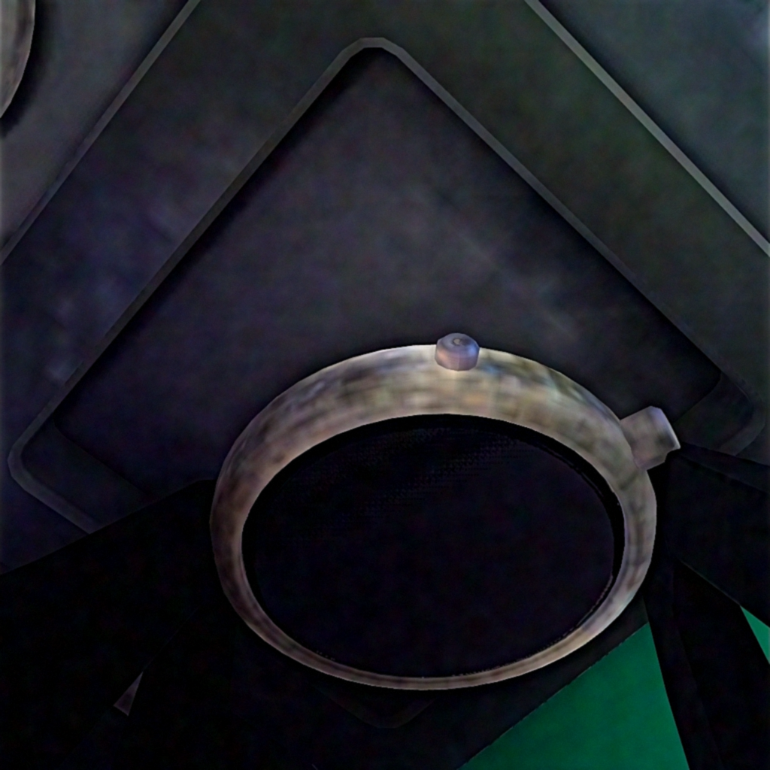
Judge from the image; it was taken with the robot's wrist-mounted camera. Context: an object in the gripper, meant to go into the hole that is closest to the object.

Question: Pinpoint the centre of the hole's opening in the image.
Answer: [380, 443]
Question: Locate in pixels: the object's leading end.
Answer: [429, 508]
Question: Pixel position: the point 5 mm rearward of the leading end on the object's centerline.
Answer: [432, 542]
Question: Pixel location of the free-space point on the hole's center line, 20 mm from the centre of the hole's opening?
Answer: [378, 543]
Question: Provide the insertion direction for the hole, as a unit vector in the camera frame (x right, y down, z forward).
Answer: [0.01, -0.42, 0.91]
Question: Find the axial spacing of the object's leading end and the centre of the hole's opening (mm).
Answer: 9 mm
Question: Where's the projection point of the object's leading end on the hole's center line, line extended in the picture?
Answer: [379, 482]
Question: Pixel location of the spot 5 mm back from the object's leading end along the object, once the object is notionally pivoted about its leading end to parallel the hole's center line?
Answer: [431, 534]
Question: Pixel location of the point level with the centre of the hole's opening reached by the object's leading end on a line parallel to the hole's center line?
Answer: [426, 467]
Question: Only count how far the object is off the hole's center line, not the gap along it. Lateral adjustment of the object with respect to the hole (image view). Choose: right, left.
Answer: Left
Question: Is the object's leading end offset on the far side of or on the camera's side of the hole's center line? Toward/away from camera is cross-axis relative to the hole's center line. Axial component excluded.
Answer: far side
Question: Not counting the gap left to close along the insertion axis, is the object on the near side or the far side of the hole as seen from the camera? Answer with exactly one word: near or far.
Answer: far
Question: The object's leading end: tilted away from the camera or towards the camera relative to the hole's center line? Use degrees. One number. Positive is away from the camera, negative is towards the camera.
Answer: -12
